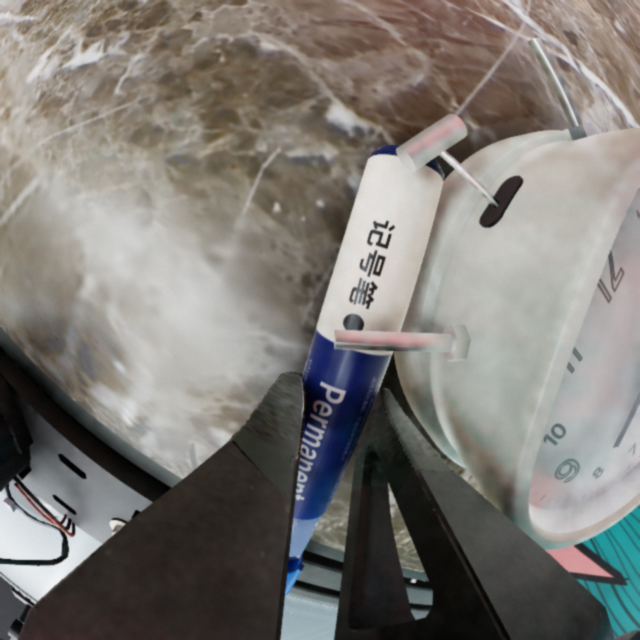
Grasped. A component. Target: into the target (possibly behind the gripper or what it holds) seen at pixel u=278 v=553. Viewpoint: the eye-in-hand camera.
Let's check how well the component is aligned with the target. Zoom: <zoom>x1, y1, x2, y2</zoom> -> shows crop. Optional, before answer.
<zoom>160, 390, 390, 620</zoom>
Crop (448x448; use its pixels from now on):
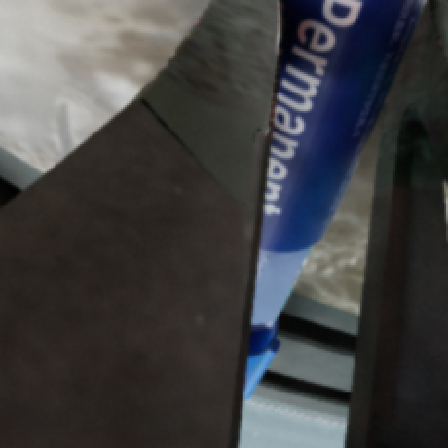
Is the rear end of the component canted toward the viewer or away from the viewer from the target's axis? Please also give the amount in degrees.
Toward, 1 deg
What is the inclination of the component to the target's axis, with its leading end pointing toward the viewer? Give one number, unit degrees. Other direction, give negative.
-1
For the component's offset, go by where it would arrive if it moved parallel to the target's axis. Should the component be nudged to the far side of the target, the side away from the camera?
Yes
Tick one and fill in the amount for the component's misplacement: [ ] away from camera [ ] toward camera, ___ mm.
Toward camera, 2 mm
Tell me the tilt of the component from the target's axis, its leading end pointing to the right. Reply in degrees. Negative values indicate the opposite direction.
1
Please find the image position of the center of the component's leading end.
[238, 295]
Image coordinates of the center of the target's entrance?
[229, 317]
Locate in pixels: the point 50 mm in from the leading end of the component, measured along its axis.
[309, 108]
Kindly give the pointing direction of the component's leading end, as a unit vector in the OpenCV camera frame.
[-0.27, 0.93, 0.24]
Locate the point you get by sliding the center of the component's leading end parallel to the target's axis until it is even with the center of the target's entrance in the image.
[224, 325]
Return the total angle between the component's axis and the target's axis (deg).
2 deg
